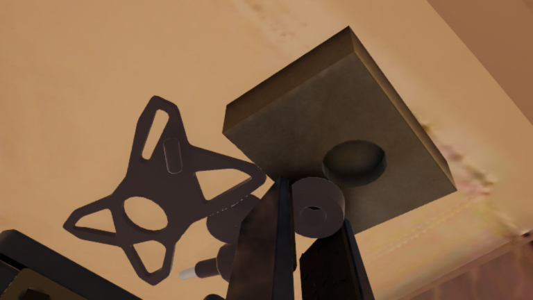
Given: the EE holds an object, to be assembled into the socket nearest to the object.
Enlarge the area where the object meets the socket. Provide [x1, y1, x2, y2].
[220, 90, 430, 300]
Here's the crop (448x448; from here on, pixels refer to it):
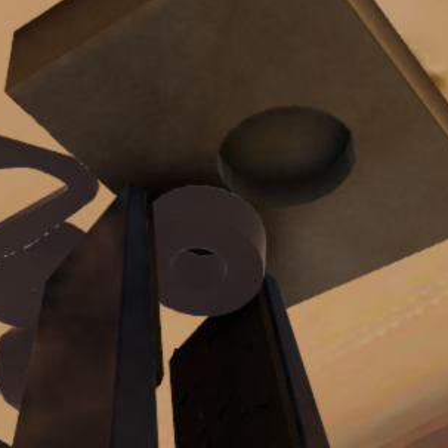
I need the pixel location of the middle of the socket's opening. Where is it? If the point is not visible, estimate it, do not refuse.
[286, 158]
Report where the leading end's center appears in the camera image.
[202, 233]
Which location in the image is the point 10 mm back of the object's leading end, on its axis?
[198, 270]
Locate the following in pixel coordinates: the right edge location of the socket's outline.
[356, 151]
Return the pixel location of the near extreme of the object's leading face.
[196, 184]
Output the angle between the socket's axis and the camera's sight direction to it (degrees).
44 degrees
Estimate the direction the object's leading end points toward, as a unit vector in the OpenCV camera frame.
[0.16, -0.57, 0.81]
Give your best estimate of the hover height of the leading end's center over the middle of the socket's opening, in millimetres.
3.4 mm
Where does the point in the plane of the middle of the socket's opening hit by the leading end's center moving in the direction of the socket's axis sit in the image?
[201, 220]
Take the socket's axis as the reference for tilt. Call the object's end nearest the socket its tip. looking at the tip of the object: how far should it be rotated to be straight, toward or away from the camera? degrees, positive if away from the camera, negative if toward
-8°
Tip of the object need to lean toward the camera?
Yes
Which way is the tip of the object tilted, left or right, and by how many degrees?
Right, 6 degrees
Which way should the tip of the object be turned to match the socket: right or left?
Left
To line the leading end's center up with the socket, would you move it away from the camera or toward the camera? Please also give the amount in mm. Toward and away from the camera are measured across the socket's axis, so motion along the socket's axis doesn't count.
toward, 13.6 mm
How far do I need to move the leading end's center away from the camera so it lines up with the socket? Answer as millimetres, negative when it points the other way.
-13.6
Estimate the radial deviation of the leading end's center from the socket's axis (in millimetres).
21.1 mm
